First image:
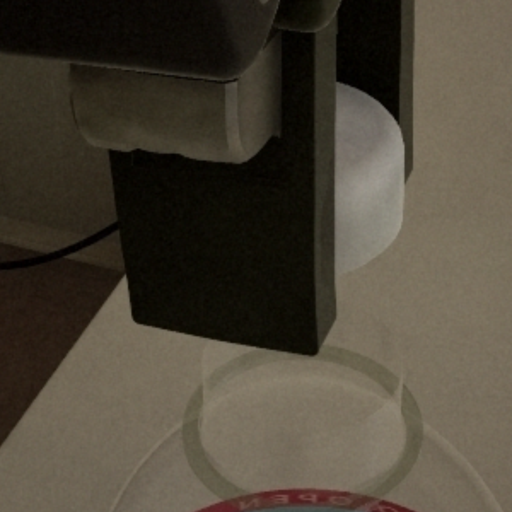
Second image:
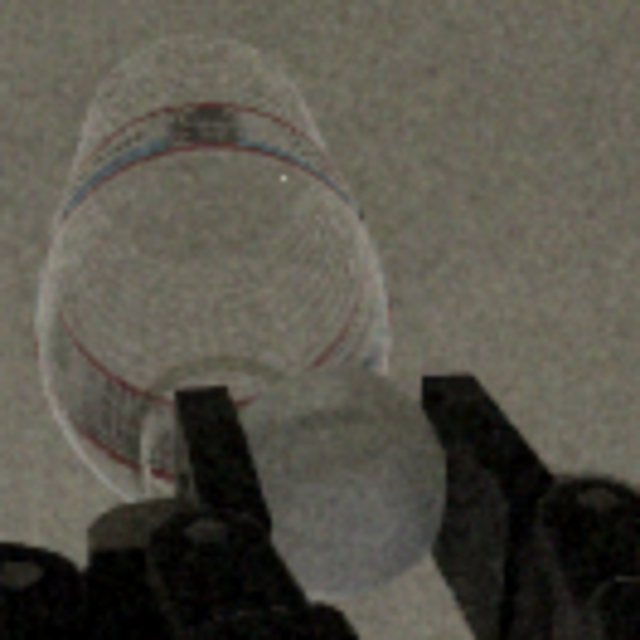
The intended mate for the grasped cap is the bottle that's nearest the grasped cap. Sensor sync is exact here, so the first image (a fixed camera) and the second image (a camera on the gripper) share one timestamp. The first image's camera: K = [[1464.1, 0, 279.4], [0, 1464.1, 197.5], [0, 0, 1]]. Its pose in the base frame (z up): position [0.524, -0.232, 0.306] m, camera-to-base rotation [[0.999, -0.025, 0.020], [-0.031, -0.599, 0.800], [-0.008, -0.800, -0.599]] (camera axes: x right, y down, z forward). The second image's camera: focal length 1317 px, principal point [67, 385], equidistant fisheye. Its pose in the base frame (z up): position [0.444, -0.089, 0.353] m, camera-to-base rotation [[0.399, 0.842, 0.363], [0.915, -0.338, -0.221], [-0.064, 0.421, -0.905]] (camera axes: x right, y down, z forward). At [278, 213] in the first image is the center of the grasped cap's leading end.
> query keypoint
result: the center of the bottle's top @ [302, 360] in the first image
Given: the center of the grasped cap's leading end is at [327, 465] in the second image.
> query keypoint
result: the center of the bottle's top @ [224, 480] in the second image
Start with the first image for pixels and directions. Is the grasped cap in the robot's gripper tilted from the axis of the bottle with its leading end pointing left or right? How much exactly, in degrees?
Left, 1.2°
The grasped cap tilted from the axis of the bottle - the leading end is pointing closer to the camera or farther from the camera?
Closer
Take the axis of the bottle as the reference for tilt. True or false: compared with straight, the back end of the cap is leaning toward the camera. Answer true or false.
false
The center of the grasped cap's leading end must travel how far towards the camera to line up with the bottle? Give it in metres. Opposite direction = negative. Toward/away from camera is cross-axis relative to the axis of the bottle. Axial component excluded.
0.015
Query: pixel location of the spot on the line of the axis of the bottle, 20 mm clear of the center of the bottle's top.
[302, 217]
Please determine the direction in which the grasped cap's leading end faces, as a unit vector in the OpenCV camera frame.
[-0.01, 0.84, 0.54]
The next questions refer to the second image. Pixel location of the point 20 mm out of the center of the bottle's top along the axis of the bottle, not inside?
[231, 558]
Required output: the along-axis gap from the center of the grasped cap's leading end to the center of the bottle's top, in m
0.009 m
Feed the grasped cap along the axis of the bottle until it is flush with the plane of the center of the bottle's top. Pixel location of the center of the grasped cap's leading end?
[320, 432]
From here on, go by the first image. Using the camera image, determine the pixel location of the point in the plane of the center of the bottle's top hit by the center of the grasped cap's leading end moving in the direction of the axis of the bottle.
[279, 276]
